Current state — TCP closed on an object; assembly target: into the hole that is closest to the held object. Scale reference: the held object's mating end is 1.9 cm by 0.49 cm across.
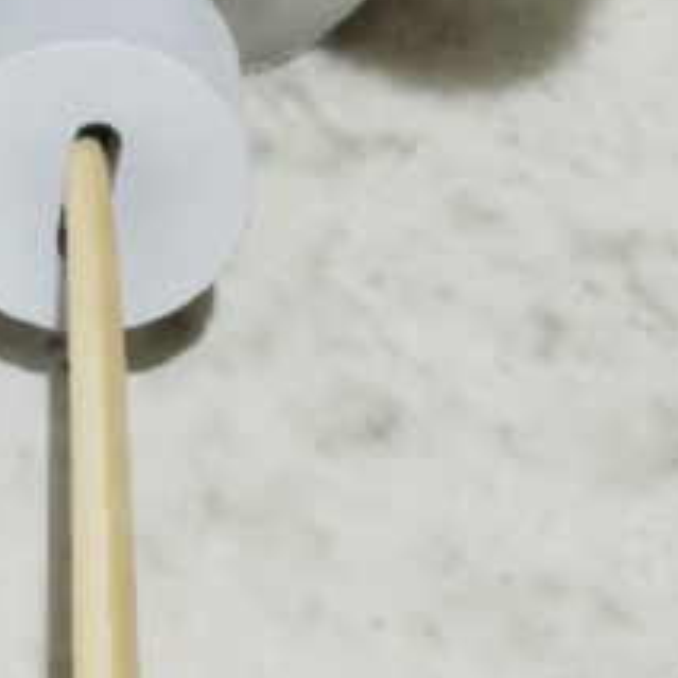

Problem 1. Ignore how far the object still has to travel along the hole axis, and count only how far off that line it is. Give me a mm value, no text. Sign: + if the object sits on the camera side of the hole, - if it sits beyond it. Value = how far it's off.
2.5

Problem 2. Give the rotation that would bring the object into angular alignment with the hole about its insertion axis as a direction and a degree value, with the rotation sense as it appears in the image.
clockwise 16.4 deg

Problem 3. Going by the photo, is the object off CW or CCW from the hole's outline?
It's off 16.4° CCW.

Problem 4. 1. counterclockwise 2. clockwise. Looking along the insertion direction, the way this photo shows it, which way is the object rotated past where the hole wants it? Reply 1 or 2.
1
